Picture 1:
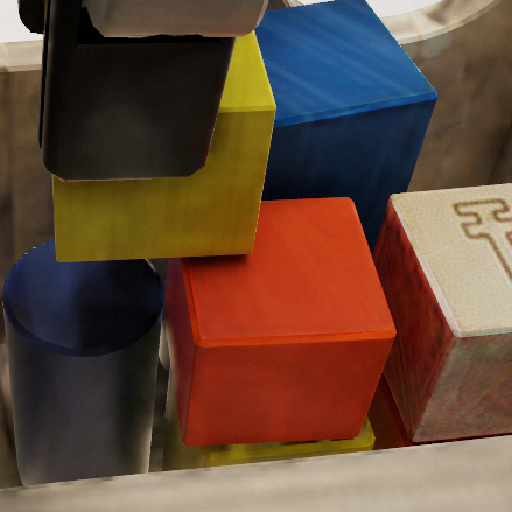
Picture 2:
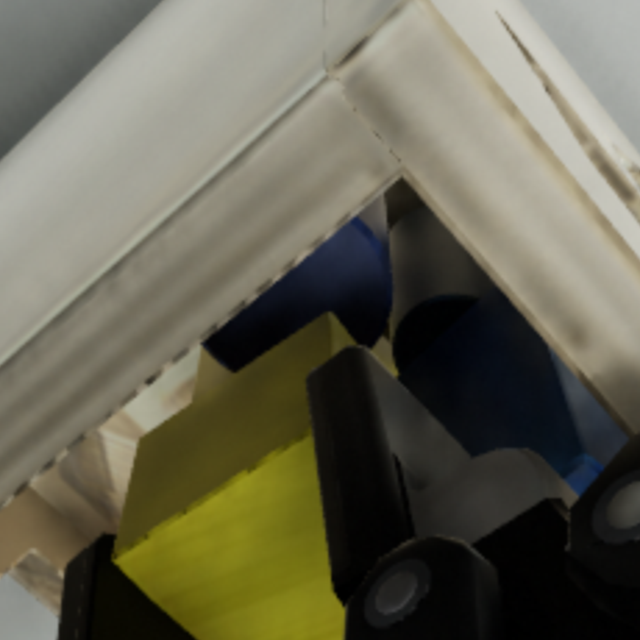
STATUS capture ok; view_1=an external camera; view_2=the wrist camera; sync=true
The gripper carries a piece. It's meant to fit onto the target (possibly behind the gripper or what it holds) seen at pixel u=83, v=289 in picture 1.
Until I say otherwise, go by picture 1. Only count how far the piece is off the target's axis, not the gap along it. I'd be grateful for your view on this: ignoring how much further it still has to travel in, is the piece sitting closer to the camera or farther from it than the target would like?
closer
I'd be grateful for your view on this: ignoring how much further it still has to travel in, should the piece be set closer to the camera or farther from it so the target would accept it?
farther
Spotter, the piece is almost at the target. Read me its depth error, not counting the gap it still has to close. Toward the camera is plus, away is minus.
+3.2 mm
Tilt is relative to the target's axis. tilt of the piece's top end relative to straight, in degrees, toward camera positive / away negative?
-1.5°
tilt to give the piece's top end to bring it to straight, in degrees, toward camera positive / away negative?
+1.5°
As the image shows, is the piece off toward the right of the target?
Yes
